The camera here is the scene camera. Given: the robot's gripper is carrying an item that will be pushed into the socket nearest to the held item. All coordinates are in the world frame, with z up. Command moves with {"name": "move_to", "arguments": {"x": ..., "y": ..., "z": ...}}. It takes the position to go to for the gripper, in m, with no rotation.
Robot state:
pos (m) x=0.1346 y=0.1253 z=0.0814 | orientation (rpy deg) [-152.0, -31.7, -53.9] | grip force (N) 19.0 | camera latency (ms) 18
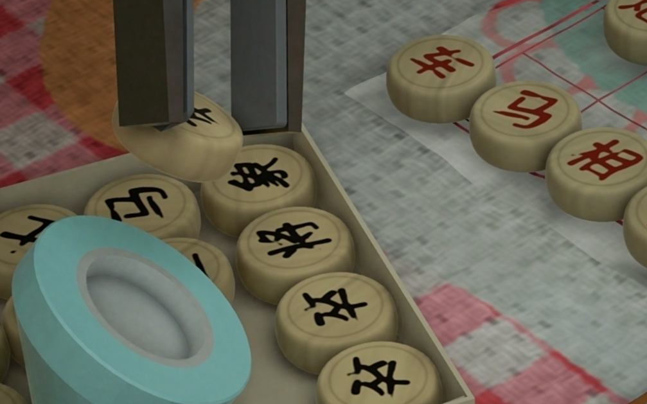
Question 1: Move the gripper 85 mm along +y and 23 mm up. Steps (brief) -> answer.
Now at x=0.1346 y=0.1253 z=0.0814
Move by x=0.0000 y=0.0850 z=0.0230
x: 0.1346 + 0.0000 = 0.1346
y: 0.1253 + 0.0850 = 0.2103
z: 0.0814 + 0.0230 = 0.1044
So: {"name": "move_to", "arguments": {"x": 0.1346, "y": 0.2103, "z": 0.1044}}
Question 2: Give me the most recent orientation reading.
[-152.0, -31.7, -53.9]
